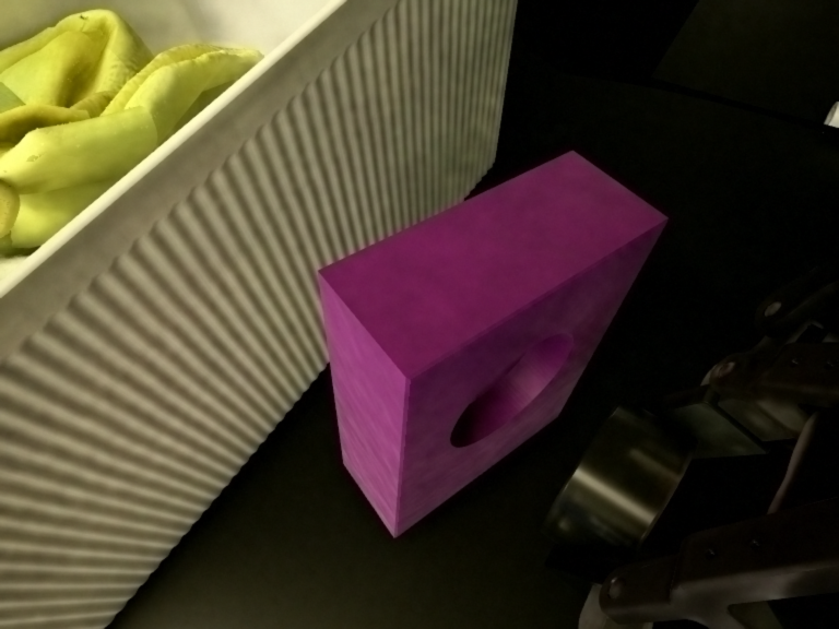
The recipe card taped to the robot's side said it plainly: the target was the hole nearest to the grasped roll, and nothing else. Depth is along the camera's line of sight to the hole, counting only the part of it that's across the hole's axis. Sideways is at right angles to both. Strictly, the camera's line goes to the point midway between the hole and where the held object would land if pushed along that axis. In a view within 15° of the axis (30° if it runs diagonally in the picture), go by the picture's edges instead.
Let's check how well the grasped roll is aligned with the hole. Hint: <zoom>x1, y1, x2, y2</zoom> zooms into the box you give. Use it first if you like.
<zoom>370, 239, 760, 629</zoom>
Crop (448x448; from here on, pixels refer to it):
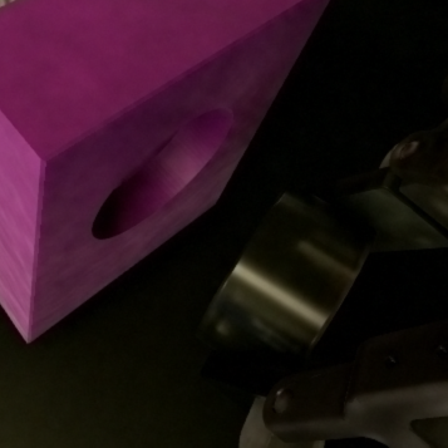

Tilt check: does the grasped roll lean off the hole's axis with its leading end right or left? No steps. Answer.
left

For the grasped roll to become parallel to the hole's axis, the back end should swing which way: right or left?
left

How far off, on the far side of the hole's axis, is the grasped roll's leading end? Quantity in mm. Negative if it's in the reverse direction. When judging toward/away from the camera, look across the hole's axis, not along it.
0

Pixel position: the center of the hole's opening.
[164, 176]

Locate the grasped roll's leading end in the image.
[243, 258]

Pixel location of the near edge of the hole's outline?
[145, 155]

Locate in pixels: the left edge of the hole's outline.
[96, 238]

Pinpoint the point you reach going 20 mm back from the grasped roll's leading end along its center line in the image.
[315, 305]

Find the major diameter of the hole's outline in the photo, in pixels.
186 px

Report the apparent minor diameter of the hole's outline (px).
49 px

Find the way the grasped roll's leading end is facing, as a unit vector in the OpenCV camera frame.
[-0.77, -0.48, 0.42]

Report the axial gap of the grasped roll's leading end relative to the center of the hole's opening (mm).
30 mm

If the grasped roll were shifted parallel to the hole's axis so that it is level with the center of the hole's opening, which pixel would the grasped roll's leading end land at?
[165, 175]

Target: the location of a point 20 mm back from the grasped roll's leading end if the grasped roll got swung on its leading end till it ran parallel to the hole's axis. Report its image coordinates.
[302, 321]
